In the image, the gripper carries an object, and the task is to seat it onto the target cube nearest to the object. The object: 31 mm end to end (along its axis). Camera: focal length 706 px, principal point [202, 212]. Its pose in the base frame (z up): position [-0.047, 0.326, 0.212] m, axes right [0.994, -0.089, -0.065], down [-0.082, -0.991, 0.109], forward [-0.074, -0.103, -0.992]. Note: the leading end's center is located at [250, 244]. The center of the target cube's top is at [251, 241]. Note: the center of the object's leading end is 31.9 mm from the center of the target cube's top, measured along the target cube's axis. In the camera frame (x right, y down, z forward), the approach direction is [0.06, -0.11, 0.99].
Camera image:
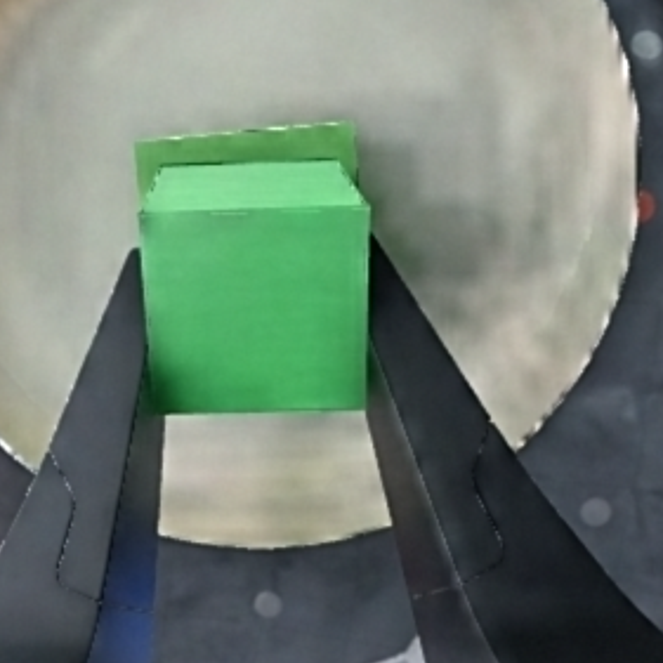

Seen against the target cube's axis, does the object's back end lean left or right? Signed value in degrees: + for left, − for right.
-2

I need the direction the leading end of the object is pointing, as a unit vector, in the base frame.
[-0.01, 0.17, -0.99]

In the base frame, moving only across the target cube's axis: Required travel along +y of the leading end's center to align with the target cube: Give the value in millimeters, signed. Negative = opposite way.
-4.3

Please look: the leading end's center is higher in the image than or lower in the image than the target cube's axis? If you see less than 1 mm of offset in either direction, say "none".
higher

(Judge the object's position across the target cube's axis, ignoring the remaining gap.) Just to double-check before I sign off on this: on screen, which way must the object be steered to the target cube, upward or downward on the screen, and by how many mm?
Downward, 4.3 mm

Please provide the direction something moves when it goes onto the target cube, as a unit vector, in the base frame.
[0.00, 0.00, -1.00]

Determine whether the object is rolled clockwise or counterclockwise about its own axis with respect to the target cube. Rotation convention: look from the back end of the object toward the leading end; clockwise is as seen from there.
clockwise

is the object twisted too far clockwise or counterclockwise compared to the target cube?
clockwise

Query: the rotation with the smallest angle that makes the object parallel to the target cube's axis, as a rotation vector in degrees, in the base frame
[-10, -1, 0]

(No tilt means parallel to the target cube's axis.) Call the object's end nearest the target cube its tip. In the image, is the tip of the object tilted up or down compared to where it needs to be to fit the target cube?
up

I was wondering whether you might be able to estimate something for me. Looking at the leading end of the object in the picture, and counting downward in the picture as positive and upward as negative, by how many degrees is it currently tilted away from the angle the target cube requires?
-10°

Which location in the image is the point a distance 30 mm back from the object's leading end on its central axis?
[256, 312]

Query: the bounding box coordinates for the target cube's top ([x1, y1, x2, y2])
[133, 121, 369, 354]

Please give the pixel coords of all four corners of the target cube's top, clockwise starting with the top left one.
[133, 141], [355, 121], [369, 340], [154, 354]

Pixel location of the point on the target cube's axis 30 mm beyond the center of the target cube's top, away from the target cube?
[252, 265]

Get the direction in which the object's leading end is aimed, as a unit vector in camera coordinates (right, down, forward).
[0.03, -0.27, 0.96]

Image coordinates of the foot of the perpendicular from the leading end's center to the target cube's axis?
[252, 267]

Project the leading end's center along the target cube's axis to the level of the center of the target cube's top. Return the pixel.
[250, 222]

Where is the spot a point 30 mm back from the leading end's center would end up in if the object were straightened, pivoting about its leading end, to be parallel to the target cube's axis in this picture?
[250, 277]
